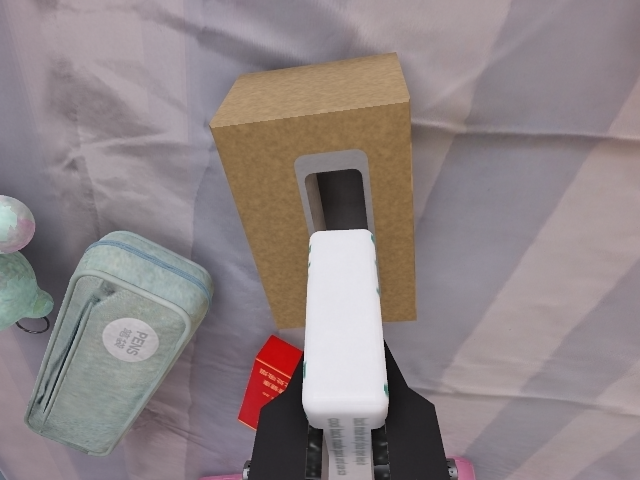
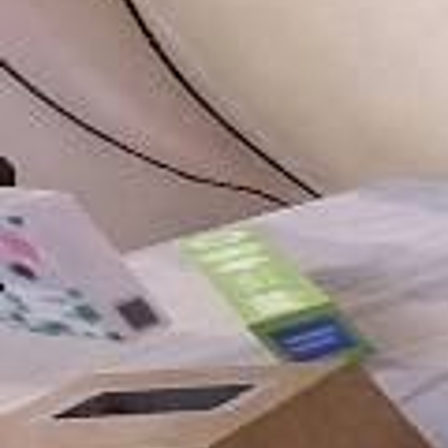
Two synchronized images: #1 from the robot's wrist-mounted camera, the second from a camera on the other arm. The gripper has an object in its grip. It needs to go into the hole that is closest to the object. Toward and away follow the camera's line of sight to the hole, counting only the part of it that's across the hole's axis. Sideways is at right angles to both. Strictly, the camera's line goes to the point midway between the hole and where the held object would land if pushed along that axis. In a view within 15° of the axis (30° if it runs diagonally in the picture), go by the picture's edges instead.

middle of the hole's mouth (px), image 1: [342, 238]
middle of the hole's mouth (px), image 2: [155, 401]
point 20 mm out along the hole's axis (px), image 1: [341, 273]
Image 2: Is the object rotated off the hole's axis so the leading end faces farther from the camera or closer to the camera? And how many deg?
farther, 6.9 degrees
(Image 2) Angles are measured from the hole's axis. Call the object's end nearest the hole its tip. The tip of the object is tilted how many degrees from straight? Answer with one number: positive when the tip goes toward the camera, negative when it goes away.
-6.9°
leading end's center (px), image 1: [345, 287]
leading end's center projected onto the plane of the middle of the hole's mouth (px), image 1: [345, 229]
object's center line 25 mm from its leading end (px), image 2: [11, 262]
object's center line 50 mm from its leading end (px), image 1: [349, 451]
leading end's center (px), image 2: [69, 327]
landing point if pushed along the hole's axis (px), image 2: [149, 399]
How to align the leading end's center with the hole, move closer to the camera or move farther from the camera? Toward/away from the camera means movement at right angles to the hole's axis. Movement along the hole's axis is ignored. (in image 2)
closer
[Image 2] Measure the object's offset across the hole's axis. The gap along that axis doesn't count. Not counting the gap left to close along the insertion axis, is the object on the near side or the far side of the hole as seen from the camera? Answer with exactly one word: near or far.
far
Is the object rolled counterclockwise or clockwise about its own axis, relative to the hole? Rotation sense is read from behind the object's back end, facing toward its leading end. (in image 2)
clockwise
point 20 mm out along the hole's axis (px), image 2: [105, 355]
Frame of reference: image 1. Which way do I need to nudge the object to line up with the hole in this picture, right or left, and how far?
Left, 1 mm
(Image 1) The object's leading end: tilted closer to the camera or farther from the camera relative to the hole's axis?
closer
